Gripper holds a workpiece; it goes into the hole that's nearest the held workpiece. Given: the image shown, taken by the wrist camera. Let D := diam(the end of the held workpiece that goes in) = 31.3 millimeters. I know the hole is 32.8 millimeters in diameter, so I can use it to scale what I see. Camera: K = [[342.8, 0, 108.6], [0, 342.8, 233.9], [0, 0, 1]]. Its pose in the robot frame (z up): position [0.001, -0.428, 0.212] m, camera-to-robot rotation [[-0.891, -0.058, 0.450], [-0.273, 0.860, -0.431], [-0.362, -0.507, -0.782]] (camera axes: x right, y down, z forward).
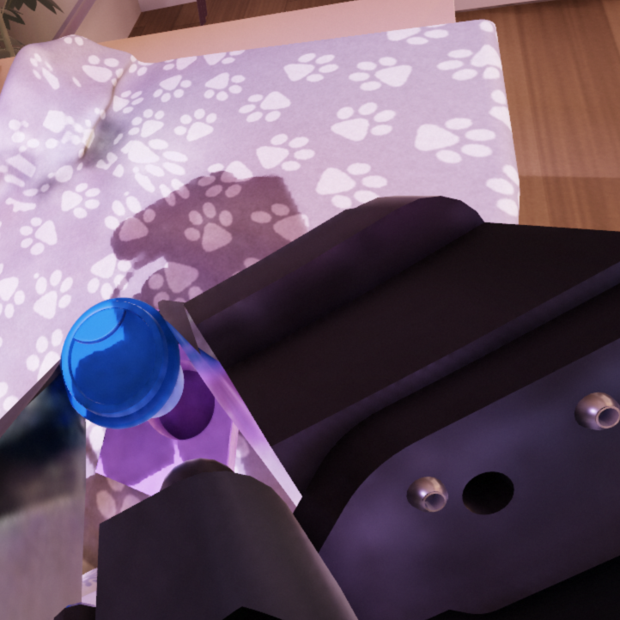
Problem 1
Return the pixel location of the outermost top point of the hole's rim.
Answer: (172, 358)

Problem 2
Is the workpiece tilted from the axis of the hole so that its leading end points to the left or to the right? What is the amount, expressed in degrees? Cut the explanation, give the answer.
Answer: 0°

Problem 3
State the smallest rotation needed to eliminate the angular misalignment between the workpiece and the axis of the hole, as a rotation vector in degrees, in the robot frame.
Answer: [0, 0, 0]

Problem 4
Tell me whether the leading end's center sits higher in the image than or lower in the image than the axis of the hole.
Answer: Higher

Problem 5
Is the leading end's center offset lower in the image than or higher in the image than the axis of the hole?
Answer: Higher

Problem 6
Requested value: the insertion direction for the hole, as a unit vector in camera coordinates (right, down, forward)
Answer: [0.36, 0.51, 0.78]

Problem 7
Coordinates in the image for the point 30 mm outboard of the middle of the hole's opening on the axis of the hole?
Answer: (159, 385)

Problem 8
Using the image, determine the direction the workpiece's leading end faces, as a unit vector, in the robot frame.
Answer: [0.00, 0.01, -1.00]

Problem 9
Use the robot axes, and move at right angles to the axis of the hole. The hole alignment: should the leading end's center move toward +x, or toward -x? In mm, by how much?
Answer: 6 mm -x

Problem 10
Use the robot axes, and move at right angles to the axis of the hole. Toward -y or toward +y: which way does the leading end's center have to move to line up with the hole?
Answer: +y

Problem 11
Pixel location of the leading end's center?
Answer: (150, 379)

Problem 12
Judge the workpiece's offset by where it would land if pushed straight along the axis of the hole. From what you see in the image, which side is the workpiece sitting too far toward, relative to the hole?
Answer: The left

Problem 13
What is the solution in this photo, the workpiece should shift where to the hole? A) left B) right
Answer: B

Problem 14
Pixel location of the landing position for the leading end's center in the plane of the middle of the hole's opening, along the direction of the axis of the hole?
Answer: (165, 389)

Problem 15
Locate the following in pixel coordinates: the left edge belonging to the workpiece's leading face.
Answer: (118, 382)

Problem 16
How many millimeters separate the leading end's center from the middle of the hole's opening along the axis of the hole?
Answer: Hard to tell when looking along the axis: about 19 to 37 mm. A side view would settle it.

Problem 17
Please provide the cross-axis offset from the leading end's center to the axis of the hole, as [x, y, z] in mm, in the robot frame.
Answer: [-5.5, 1.7, 0.0]

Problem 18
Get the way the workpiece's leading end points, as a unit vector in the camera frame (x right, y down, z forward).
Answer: [0.36, 0.51, 0.78]
